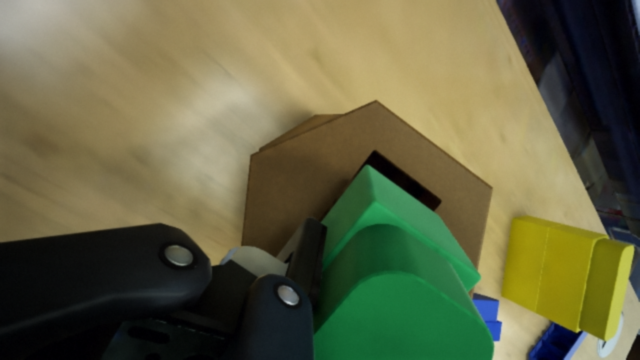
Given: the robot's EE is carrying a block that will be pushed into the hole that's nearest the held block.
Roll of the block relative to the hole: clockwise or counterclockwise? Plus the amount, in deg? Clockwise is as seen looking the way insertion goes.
counterclockwise, 1°
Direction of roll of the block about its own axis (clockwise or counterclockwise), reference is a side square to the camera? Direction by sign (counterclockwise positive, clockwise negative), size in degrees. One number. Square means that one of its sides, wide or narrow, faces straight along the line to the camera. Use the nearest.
-35
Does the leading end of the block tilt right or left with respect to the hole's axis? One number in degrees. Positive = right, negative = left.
-3
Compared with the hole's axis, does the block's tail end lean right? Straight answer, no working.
yes
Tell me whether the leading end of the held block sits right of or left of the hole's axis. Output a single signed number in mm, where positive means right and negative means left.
-2
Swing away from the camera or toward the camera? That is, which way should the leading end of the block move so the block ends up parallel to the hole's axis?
away
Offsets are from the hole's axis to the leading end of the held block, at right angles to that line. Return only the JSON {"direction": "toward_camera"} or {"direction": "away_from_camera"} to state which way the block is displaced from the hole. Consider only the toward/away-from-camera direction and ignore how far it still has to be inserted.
{"direction": "away_from_camera"}
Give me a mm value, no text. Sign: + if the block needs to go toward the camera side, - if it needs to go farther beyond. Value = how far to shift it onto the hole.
4
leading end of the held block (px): (347, 257)
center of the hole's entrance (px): (356, 238)
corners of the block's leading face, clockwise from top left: (366, 163), (440, 216), (332, 337), (265, 293)
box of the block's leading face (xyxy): [265, 163, 440, 337]
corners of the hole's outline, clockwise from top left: (374, 148), (442, 200), (339, 322), (277, 272)
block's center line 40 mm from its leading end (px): (345, 338)
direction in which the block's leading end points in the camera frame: [0.10, -0.26, 0.96]
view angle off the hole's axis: 15°
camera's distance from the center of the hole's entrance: 13.2 cm
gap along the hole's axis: 13 mm
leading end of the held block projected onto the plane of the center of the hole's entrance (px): (349, 247)
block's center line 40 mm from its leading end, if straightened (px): (339, 311)
